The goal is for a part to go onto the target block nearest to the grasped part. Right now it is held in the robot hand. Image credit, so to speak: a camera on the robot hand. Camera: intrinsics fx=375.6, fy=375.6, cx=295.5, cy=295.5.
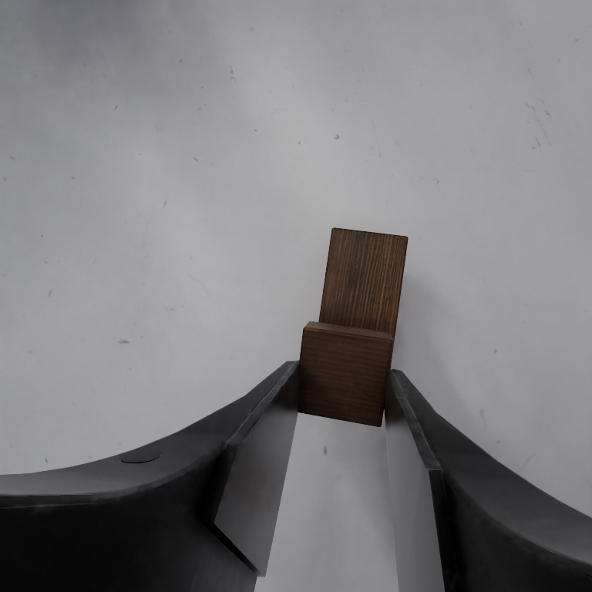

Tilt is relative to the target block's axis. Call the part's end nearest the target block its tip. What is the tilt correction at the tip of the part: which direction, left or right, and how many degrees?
Left, 3.6°

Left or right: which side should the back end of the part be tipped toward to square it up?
Right

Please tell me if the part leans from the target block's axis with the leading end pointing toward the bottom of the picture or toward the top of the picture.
up

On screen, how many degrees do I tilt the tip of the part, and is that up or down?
7.7°, down

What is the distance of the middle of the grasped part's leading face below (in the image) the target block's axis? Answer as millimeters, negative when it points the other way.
+22

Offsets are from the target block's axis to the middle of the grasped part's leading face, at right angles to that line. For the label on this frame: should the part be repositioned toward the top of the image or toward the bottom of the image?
Top

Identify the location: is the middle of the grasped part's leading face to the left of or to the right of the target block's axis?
left

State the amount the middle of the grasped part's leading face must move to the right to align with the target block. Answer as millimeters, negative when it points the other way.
+6

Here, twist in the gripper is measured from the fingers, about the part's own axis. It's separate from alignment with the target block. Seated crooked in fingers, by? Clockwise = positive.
+5.6°

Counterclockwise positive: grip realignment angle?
+5.6°

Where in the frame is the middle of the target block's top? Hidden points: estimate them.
(359, 307)

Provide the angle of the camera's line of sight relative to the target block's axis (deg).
3.7°

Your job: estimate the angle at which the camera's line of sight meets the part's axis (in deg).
15.7°

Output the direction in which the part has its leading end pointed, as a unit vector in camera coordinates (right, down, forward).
[0.16, -0.09, 0.98]

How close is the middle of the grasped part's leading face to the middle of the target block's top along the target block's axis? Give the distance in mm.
Unclear when looking along the axis: roughly 0 to 15 mm. A side view would settle it.

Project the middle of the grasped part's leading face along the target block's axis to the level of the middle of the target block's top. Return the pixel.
(343, 363)

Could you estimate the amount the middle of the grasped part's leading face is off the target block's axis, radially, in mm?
22 mm
